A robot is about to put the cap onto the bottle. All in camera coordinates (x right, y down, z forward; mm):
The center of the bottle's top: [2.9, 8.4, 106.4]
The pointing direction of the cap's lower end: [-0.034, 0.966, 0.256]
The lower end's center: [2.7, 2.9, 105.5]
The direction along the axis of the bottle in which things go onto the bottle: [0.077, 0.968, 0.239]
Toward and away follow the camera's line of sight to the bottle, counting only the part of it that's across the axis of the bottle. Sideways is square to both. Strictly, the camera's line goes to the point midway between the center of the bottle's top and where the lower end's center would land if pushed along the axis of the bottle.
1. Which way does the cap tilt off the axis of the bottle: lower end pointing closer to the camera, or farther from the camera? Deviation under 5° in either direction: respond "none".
none
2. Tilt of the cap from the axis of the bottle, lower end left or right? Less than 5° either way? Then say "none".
Left
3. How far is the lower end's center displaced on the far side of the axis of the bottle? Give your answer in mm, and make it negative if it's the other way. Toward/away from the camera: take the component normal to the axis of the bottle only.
0.5
